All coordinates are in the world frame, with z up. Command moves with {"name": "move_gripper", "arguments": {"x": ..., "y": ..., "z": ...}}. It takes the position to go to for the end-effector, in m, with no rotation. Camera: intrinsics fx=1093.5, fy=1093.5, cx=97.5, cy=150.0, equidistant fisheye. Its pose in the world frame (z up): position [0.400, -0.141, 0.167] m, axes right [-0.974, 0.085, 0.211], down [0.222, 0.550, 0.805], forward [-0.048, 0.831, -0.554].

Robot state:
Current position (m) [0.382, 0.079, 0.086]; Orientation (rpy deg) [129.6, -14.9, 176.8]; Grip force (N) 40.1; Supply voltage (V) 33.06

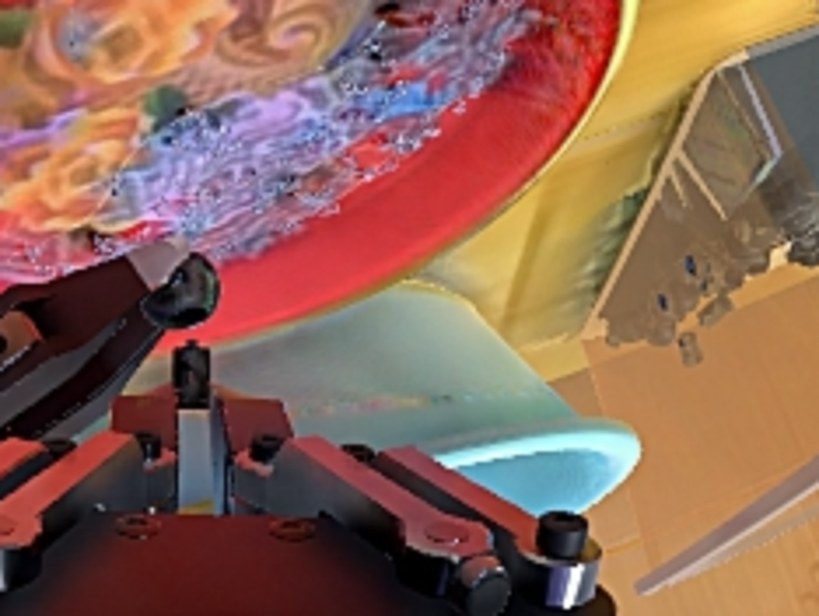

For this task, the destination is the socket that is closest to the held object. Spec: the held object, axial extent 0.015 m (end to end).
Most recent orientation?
[129.6, -14.9, 176.8]
